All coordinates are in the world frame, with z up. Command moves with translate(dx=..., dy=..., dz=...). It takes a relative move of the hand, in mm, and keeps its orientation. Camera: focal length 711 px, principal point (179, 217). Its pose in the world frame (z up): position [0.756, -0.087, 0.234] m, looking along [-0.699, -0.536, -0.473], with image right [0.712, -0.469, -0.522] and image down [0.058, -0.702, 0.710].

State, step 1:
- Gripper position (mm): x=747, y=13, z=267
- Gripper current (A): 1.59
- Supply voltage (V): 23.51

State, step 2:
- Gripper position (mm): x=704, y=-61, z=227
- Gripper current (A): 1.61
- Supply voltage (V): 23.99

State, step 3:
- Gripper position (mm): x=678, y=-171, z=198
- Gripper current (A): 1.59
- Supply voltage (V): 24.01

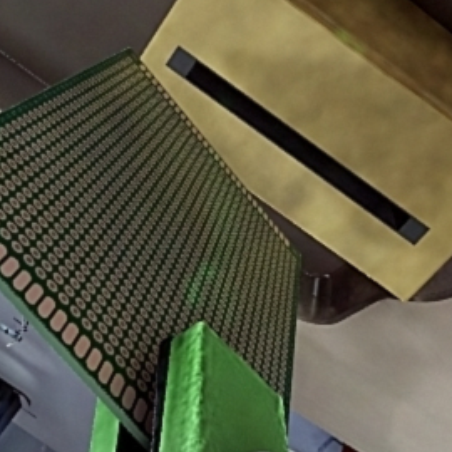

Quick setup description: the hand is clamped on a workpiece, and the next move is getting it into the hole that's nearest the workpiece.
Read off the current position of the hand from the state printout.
x=678, y=-171, z=198
